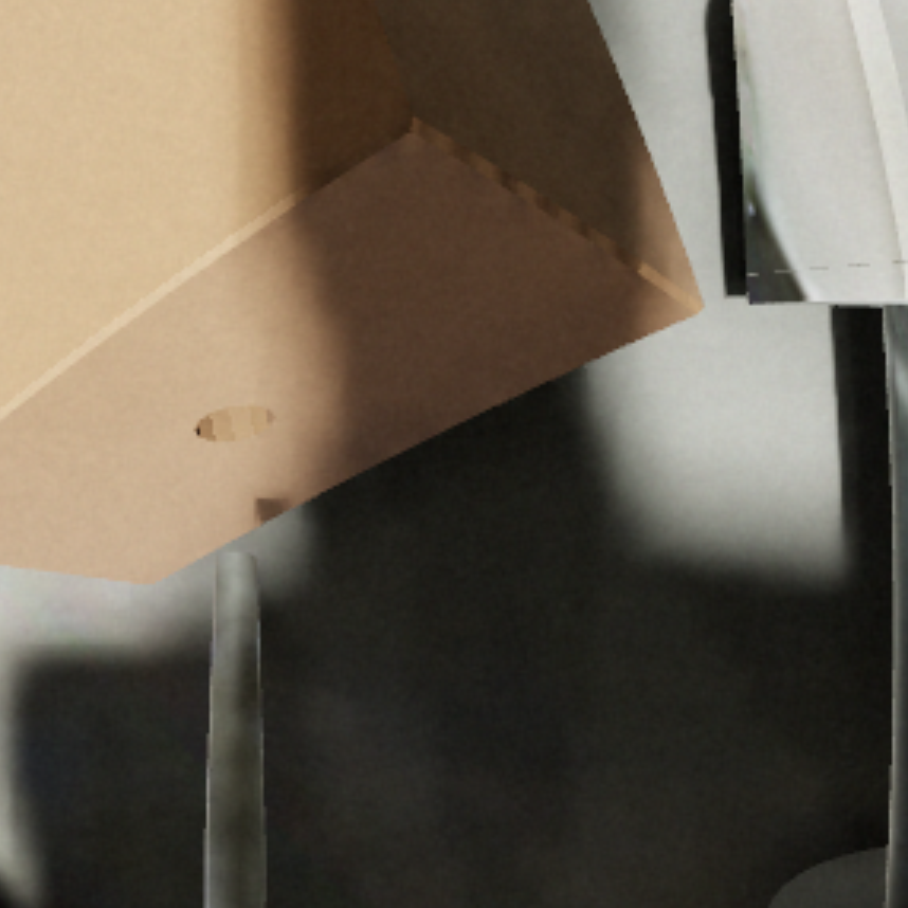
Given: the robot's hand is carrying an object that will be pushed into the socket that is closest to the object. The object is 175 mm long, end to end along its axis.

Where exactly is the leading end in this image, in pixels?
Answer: (236, 557)
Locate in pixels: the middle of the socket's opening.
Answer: (234, 423)
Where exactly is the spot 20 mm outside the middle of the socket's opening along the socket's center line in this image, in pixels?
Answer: (283, 667)
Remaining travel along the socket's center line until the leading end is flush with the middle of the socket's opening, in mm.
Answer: 11.2 mm
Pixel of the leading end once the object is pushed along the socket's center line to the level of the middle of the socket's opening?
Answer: (209, 425)
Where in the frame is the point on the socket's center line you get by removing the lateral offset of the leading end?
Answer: (261, 555)
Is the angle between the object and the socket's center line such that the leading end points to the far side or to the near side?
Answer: Near side
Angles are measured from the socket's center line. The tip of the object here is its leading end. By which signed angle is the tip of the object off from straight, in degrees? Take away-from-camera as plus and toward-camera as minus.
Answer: -4°
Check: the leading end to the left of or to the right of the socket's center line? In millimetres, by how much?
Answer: Left, 1.8 mm
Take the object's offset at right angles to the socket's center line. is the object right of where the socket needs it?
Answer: no
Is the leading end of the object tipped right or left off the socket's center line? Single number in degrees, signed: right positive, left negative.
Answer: +10
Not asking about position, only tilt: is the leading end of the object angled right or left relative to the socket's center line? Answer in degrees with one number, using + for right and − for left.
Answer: +10
